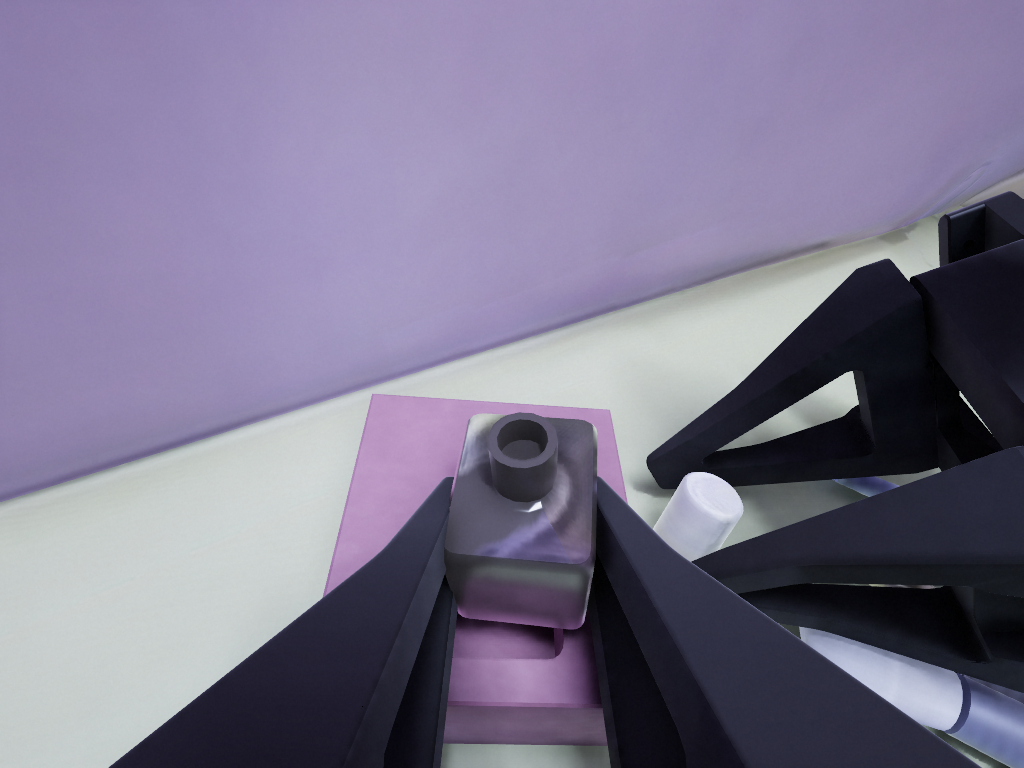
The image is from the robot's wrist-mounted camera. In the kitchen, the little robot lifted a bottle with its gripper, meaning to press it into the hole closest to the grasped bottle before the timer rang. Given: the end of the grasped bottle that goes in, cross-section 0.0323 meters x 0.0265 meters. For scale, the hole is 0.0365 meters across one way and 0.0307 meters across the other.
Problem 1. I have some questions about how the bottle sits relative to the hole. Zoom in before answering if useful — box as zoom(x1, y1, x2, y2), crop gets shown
zoom(380, 370, 750, 740)
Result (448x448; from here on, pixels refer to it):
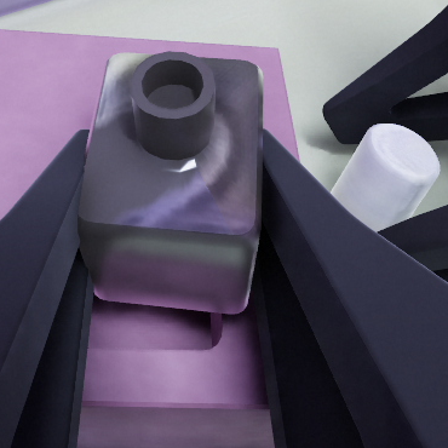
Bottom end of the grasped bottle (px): [177, 221]
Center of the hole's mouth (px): [133, 243]
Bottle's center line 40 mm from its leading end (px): [182, 89]
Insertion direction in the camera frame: [-0.11, 0.71, 0.69]
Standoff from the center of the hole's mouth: 3.1 mm
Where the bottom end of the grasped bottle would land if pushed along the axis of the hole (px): [175, 229]
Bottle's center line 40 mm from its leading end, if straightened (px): [214, 79]

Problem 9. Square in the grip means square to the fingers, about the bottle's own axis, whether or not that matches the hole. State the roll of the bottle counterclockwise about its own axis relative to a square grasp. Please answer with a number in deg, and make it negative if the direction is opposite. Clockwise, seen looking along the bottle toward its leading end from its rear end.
-7

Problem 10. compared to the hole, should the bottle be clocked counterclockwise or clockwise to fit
counterclockwise

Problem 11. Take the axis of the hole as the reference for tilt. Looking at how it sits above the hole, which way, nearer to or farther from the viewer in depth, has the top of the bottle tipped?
Toward the viewer

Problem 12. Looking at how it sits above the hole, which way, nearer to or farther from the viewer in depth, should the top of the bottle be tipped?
Away from the viewer

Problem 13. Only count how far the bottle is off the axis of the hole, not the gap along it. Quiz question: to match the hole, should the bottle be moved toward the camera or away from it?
Toward it

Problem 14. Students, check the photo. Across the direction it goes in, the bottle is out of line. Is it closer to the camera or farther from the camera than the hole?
Farther

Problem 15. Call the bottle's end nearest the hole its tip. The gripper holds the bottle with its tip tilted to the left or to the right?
The tip is tilted to the right.

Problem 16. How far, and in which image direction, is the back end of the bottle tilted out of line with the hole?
6° to the left
